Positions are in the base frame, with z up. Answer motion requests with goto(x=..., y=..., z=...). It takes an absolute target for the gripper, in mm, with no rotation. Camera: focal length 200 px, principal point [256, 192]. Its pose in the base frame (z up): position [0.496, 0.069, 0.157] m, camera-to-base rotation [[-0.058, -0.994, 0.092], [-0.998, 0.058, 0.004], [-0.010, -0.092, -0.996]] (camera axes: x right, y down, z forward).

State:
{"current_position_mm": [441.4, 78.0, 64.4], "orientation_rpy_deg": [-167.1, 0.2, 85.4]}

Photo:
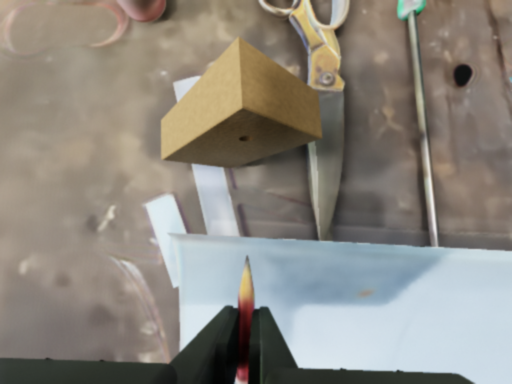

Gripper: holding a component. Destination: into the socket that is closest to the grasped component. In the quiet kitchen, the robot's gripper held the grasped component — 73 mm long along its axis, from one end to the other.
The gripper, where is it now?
[441.4, 78.0, 64.4]

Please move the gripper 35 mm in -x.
goto(x=406.4, y=78.0, z=64.4)
